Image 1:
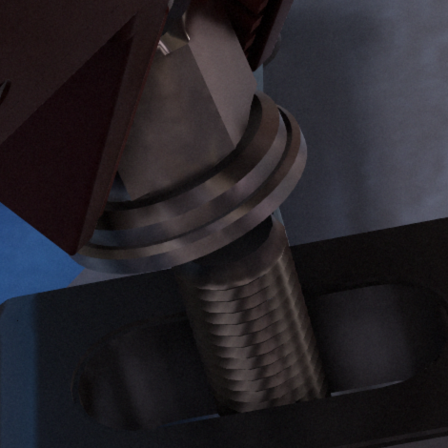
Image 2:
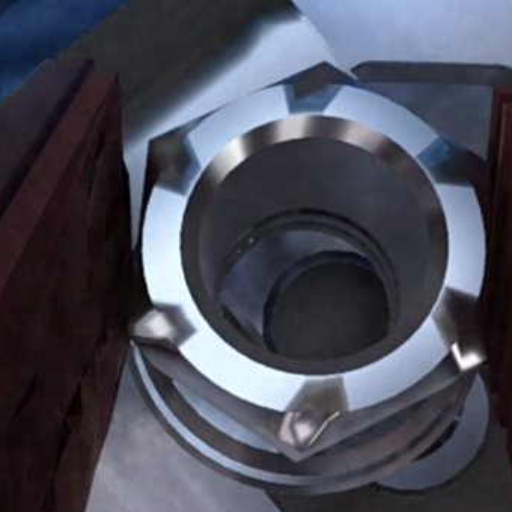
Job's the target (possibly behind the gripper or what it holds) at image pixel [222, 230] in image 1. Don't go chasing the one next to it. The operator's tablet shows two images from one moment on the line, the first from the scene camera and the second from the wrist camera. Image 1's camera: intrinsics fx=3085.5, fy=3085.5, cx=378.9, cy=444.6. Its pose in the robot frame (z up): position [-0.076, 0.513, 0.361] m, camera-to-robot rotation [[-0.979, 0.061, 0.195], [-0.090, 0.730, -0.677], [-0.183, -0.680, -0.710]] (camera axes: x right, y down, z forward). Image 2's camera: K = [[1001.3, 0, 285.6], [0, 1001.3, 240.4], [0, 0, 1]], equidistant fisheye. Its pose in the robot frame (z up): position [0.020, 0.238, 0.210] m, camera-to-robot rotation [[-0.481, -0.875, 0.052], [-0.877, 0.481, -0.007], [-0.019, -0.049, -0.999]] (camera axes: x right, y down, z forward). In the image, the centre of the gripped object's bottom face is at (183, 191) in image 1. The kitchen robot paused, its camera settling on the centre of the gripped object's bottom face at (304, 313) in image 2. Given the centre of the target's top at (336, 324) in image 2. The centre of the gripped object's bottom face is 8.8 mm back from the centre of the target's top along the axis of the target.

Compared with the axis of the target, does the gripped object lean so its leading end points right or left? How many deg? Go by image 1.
right, 7°
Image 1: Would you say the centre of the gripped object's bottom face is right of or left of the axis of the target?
left
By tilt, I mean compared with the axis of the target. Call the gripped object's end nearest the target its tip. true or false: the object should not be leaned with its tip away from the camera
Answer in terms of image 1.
false
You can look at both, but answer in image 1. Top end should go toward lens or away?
toward
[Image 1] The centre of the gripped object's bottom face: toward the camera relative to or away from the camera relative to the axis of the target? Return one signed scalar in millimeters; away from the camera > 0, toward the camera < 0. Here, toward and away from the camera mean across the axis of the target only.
-1.1
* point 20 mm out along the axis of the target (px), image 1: (186, 107)
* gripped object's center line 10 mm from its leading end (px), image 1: (152, 124)
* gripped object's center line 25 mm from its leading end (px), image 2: (314, 241)
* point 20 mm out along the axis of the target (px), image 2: (344, 333)
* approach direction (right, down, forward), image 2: [0.02, 0.05, 1.00]
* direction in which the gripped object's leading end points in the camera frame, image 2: [-0.01, 0.26, 0.97]
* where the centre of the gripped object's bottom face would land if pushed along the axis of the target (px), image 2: (304, 311)
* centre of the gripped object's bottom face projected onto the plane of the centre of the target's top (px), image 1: (199, 243)
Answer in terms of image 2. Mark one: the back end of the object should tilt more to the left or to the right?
left
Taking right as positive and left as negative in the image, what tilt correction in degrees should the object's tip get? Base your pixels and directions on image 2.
2°
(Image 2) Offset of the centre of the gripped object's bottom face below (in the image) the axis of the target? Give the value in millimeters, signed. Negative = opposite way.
-1.3
